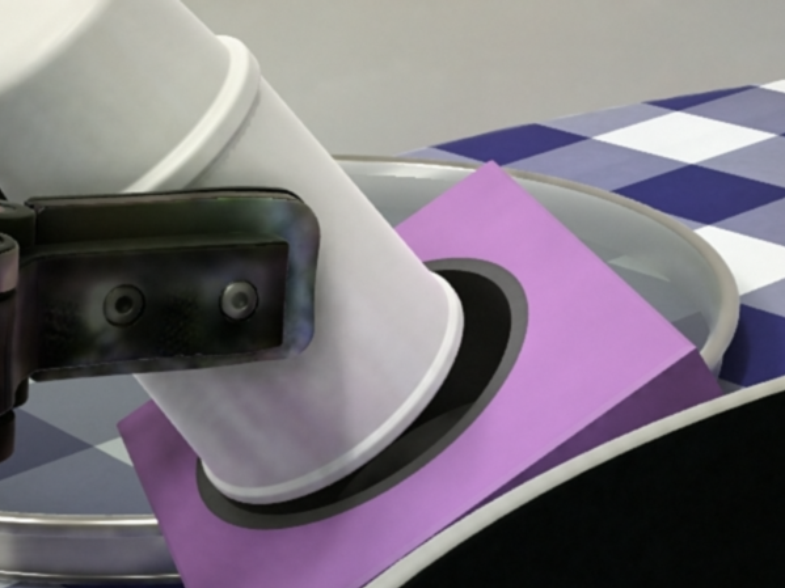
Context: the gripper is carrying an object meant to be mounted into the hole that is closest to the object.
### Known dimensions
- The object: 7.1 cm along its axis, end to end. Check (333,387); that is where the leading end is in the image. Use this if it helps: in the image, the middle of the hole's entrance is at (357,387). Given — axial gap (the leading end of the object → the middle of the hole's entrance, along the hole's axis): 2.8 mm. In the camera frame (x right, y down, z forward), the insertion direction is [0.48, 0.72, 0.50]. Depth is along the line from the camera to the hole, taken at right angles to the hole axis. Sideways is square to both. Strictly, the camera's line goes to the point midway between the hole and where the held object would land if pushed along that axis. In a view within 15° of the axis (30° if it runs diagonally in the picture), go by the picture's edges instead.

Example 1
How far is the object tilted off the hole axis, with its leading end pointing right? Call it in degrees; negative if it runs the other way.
+3
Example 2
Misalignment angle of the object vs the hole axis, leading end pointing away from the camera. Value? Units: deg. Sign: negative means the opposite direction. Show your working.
If it were straight, the object would be seen about 62° from end-on
It's seen about 62° from end-on
Its rear end leans 62 - 62 = 0°
=> 0
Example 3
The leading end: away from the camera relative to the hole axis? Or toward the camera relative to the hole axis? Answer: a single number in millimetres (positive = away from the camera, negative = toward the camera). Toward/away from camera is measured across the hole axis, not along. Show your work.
Leading end at (333,387), hole at (357,387)
Gap along the axis ≈ 2.8 mm
Pushed straight in, it lands at (343,401)
Its miss has a component of 3.0 px toward the camera
Scale that way ≈ 3.29 px/mm
Offset = 3.0 / 3.29 = 0.9 mm
=> -0.9
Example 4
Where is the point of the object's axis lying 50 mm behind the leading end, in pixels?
(121,131)
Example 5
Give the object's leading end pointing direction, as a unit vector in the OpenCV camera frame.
[0.52, 0.68, 0.51]
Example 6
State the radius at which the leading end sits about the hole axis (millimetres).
3.0 mm
